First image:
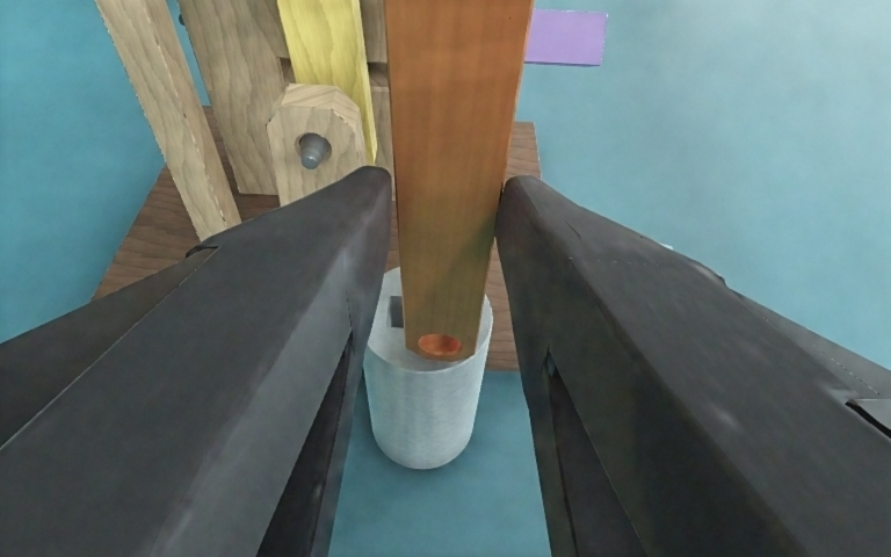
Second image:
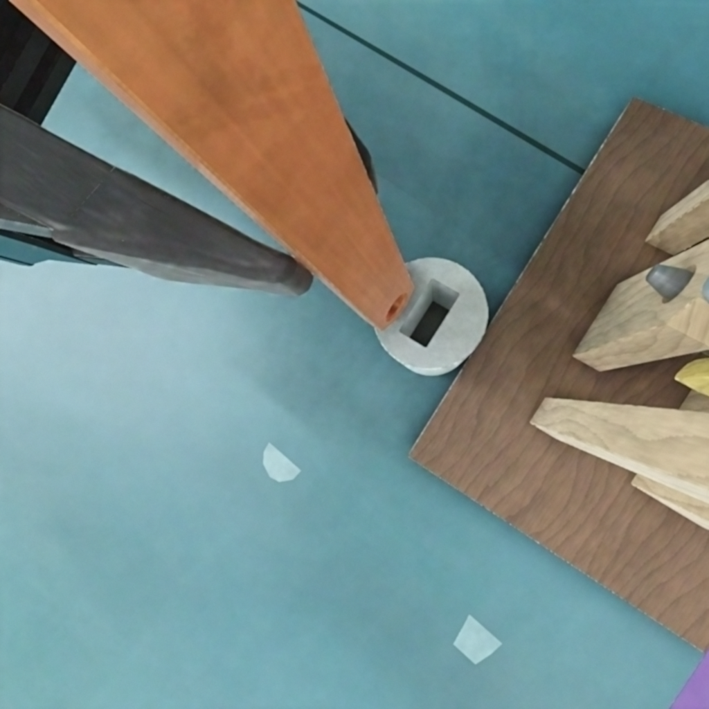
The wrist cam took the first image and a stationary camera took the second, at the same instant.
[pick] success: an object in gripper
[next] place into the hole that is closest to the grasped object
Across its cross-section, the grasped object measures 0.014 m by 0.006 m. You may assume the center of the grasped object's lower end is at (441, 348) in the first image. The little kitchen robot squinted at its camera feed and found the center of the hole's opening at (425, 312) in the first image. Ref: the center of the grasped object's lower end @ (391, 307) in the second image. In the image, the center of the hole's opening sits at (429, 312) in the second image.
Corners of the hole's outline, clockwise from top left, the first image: (389, 295), (463, 299), (462, 331), (385, 327)
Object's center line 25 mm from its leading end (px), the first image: (444, 280)
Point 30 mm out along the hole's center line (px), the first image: (427, 213)
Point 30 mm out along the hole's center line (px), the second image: (426, 285)
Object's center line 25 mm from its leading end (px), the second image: (371, 278)
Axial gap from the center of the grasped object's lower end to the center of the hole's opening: 0.5 mm
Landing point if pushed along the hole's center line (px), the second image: (391, 307)
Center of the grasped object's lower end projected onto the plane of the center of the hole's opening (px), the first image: (441, 349)

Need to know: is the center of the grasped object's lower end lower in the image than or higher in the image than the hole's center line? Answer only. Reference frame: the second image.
Higher

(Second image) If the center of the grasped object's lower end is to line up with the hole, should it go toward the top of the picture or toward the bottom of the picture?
Down

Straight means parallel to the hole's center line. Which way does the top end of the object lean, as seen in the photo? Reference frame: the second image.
Left

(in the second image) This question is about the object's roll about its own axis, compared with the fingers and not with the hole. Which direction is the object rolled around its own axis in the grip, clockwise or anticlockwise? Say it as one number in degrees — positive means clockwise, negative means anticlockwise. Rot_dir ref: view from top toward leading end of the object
4.2

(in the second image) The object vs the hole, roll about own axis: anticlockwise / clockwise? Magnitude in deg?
4.2 degrees clockwise

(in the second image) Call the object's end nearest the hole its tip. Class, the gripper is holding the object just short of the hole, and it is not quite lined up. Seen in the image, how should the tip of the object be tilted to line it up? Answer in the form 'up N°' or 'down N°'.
up 3.0°

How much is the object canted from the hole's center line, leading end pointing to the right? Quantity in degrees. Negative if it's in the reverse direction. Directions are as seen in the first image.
0.5

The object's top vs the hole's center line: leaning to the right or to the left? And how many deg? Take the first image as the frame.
0.5 degrees left

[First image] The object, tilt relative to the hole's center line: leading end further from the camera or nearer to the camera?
Further

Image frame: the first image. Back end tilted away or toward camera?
toward
